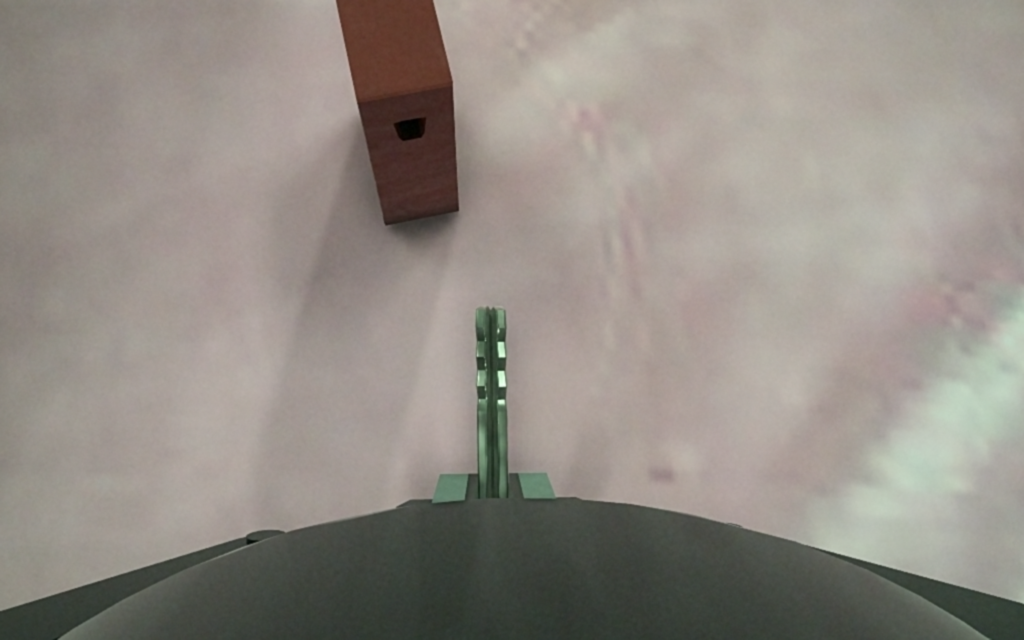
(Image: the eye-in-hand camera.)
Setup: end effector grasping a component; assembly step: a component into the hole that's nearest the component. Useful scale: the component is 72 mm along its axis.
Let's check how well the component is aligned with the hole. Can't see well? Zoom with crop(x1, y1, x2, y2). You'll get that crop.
crop(260, 40, 690, 470)
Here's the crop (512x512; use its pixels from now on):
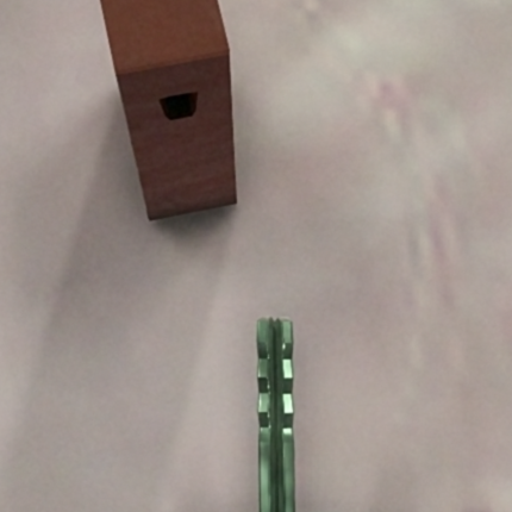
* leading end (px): (274,315)
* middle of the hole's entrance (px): (179,106)
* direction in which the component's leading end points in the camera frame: [-0.01, -1.00, -0.08]
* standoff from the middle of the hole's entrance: 34.9 mm
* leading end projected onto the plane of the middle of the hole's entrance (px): (224,106)
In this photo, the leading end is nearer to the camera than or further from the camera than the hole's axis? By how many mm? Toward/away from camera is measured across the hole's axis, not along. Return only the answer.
2.9 mm further
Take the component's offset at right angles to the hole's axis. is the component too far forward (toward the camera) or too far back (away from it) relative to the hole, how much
too far back, 2.9 mm
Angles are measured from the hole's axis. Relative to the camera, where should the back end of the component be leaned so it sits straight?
Toward the camera
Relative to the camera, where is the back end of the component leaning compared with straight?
Away from the camera
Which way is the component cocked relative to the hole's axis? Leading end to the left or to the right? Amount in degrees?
12° right
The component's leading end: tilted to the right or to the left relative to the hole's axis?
right
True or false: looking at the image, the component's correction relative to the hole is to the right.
False
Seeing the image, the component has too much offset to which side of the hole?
The right
